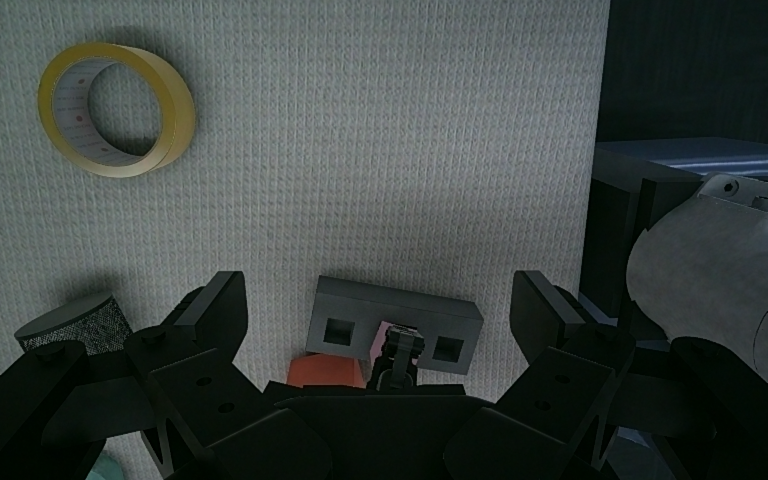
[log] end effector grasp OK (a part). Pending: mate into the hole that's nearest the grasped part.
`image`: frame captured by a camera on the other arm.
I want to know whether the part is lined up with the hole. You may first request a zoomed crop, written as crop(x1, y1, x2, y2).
crop(330, 290, 430, 390)
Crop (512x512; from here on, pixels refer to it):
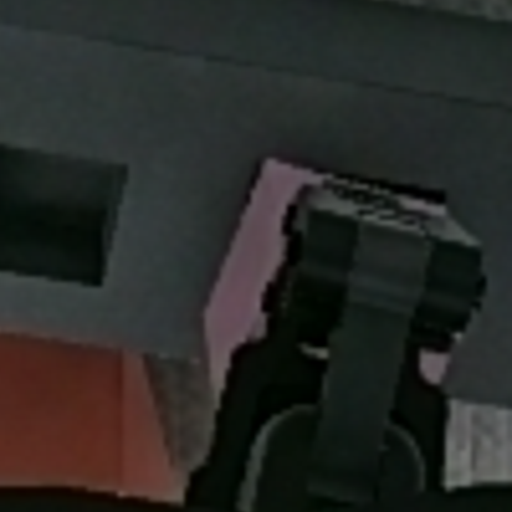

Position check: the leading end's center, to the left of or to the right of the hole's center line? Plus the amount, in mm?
1.1 mm left

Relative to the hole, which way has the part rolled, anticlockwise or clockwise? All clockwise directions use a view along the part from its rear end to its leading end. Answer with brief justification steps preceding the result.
Across its leading end, its midline runs from (233, 236) to (413, 286)
Matched to the hole, that would run from (230, 246) to (416, 277)
So it's rolled about 7° clockwise
=> Clockwise

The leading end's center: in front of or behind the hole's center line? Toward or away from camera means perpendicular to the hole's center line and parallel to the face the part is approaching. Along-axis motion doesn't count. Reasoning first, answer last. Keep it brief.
Leading end at (324, 261), hole at (329, 261)
Gap along the axis ≈ 8.0 mm
Pushed straight in, it lands at (320, 239)
Its miss has a component of 23.1 px toward the viewer
Scale that way ≈ 4.62 px/mm
Offset = 23.1 / 4.62 = 5.0 mm
=> In front

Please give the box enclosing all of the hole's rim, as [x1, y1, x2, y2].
[213, 159, 448, 359]

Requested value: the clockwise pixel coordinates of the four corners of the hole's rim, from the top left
(253, 159), (448, 191), (403, 359), (213, 330)

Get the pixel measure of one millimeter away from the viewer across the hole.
4.6

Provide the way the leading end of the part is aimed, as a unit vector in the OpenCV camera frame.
[-0.05, -0.32, 0.95]
